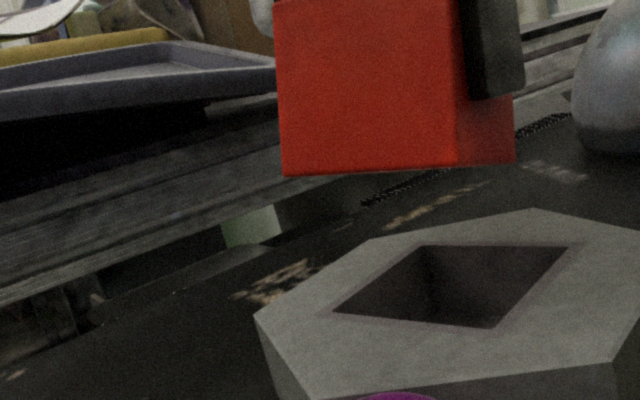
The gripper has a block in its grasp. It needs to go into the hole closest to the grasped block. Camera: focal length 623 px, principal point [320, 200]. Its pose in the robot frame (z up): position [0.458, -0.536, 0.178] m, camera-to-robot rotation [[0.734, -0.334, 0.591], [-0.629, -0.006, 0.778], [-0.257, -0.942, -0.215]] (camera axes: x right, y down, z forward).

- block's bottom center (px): [403, 170]
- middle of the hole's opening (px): [450, 279]
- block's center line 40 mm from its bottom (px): [395, 17]
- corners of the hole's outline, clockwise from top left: [330, 311], [421, 245], [569, 246], [492, 329]
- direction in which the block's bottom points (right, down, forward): [0.06, 1.00, 0.03]
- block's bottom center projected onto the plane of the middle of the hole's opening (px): [431, 285]
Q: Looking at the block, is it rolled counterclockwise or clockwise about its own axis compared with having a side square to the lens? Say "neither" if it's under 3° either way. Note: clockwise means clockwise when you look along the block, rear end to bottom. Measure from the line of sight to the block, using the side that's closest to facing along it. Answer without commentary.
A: clockwise
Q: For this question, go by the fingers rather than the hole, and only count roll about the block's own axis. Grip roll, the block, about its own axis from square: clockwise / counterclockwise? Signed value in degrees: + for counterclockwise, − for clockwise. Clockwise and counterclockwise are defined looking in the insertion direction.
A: 9
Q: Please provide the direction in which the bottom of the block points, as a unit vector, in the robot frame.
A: [-0.27, -0.02, -0.96]
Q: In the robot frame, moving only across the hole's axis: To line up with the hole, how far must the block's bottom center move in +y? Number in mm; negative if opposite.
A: -3
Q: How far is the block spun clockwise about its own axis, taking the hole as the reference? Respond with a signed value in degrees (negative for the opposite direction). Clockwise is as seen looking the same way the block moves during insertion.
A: -10
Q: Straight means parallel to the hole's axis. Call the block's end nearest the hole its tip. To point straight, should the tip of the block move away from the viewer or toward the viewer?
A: away
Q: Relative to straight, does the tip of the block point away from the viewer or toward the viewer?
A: toward
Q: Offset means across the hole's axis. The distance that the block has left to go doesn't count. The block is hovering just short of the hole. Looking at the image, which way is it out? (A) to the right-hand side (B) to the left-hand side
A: B
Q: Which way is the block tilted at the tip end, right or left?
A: Left
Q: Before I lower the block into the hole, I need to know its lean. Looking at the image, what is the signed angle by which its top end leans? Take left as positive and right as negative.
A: -10°
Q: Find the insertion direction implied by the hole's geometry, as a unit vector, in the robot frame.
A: [0.00, 0.00, -1.00]
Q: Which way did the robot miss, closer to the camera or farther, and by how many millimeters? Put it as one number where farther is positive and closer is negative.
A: -1 mm
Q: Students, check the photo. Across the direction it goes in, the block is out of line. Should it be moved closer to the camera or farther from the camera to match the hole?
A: Farther
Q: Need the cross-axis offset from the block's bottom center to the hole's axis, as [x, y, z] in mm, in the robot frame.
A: [4.7, -2.9, 0.0]
